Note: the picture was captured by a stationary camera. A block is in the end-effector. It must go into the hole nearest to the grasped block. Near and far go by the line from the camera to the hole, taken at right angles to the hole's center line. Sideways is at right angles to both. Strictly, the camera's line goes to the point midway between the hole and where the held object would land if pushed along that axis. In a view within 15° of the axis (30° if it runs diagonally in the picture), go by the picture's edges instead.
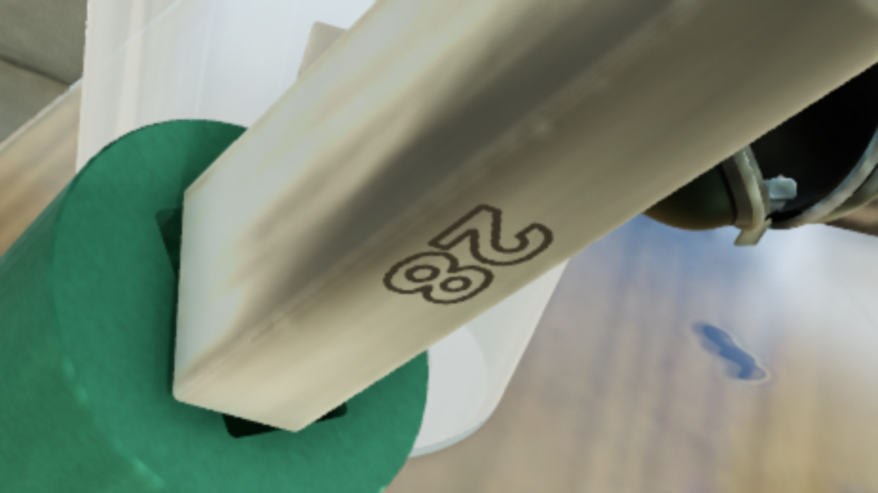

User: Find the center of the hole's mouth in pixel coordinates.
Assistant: (252, 314)
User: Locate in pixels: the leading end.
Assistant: (238, 311)
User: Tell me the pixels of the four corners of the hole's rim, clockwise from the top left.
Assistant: (152, 210), (272, 198), (349, 415), (230, 440)
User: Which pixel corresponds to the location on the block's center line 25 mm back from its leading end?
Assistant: (376, 200)
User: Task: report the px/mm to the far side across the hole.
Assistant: 7.3
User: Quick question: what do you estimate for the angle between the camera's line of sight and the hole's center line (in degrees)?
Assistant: 40
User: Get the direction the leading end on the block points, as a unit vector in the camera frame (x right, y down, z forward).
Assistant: [-0.46, 0.35, 0.81]
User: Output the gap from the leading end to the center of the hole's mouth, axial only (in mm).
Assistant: 1.4
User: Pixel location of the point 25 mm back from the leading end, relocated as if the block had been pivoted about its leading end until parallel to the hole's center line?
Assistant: (379, 204)
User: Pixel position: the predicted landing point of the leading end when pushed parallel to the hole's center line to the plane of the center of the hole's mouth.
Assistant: (231, 316)
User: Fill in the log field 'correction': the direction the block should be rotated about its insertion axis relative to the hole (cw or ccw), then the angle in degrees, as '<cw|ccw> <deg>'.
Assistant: ccw 24
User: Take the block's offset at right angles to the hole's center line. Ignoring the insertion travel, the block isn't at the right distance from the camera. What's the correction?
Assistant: Move it farther from the camera.
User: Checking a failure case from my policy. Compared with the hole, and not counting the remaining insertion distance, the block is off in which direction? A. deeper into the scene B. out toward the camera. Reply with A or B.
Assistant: B
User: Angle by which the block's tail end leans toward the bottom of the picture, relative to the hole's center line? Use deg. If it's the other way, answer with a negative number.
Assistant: -1
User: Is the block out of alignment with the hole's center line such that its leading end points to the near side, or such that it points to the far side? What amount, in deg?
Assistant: 0°
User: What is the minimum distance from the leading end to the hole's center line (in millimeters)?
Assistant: 2.7
